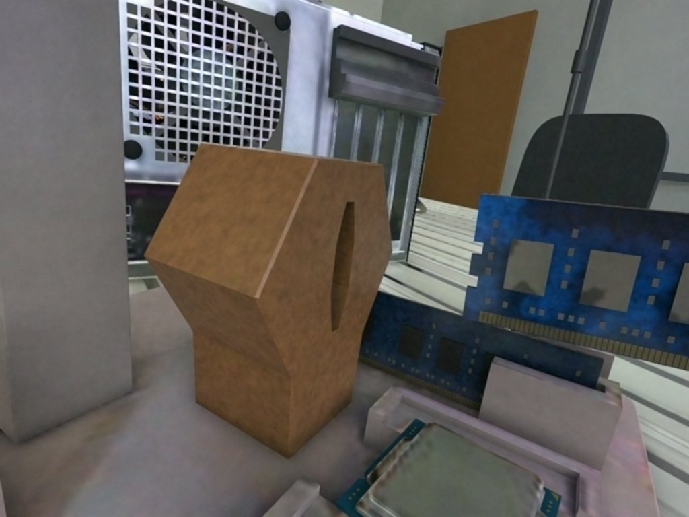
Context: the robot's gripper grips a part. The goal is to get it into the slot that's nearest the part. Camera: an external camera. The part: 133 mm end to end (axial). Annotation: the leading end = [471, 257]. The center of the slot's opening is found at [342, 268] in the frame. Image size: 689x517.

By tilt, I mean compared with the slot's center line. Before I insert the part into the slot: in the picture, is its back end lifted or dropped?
Lifted
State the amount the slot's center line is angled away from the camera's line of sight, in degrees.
61
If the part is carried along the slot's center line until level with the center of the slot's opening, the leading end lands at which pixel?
[358, 231]
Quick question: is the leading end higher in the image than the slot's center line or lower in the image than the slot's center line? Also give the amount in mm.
10.8 mm higher
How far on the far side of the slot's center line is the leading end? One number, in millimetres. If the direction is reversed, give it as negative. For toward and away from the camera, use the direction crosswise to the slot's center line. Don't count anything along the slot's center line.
3.2
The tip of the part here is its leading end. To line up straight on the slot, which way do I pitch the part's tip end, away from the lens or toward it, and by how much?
Away from the lens, 3°
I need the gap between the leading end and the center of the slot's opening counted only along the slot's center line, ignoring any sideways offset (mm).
31.0
